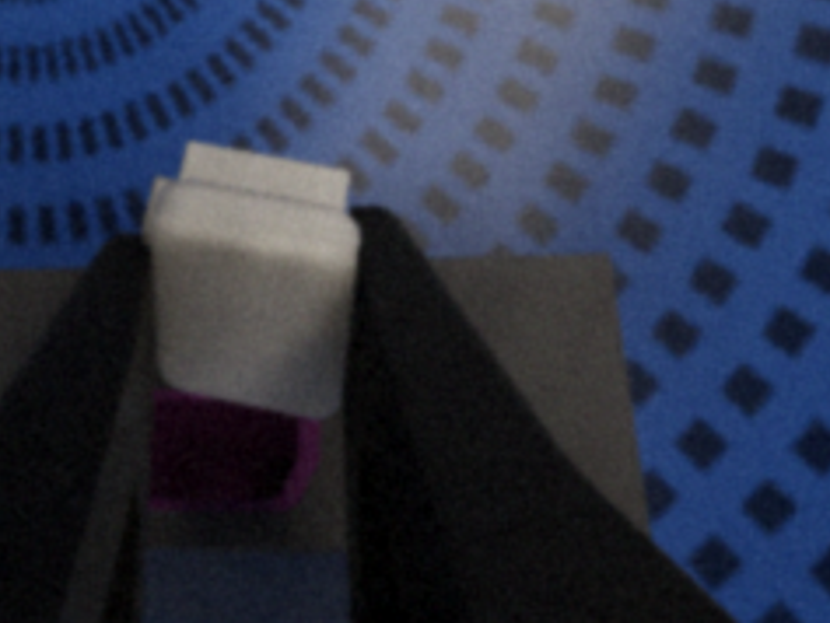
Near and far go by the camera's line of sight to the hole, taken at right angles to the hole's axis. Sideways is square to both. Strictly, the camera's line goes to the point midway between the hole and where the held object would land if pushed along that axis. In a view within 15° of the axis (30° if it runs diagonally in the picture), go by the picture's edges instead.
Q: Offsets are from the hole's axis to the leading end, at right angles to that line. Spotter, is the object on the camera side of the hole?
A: Yes
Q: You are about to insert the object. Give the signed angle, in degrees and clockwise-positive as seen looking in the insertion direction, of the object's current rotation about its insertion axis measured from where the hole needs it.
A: +8°
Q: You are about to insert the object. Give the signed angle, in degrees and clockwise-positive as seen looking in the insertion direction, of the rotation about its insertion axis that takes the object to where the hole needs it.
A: -8°
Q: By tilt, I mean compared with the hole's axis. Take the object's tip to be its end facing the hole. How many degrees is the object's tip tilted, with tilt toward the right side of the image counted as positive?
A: -11°
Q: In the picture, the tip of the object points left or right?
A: left
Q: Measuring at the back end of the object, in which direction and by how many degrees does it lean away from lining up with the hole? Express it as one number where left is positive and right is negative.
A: -11°
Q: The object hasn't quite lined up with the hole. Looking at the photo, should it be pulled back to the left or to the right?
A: It should be pulled back to the left.
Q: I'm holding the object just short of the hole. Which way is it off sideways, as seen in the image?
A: Right.
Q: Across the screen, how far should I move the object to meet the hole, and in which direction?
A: 6.5 mm to the left
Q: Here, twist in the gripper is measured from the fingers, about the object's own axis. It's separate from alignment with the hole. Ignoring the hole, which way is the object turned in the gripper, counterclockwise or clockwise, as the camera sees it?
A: It's turned clockwise in the gripper.
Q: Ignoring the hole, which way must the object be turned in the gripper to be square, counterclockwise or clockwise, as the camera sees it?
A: It must be turned counterclockwise in the gripper.
